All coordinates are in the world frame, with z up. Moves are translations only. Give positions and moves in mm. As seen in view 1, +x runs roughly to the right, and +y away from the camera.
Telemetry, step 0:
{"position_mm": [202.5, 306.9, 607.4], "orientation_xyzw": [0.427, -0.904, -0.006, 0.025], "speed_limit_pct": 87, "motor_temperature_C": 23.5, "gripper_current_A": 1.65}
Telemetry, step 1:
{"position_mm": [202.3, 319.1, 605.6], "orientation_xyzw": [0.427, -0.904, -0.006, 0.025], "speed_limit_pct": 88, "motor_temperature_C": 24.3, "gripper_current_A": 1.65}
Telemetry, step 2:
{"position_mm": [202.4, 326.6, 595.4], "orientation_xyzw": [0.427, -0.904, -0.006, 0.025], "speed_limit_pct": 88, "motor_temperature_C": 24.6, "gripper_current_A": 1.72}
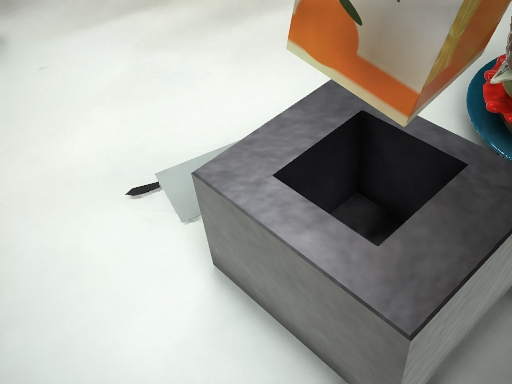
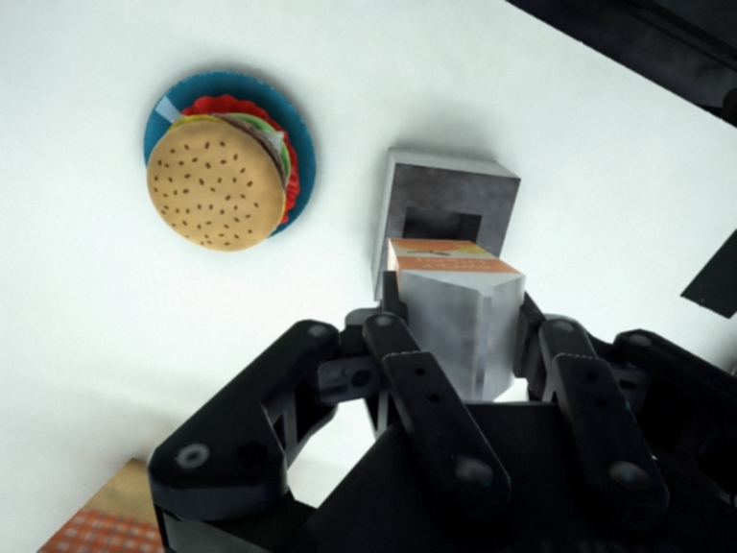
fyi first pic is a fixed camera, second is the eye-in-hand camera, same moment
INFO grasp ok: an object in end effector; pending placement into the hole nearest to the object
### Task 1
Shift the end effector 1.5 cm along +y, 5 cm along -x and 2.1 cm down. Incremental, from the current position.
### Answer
[-50.0, 15.0, -21.0]
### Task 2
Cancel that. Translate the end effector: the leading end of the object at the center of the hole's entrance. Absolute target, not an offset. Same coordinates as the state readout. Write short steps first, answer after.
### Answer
Now at [202.4, 326.6, 595.4]
Move by [-3.6, -10.7, -32.7]
x: 202.4 - 3.6 = 198.8
y: 326.6 - 10.7 = 315.9
z: 595.4 - 32.7 = 562.7
=> [198.8, 315.9, 562.7]
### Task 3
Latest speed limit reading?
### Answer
88%
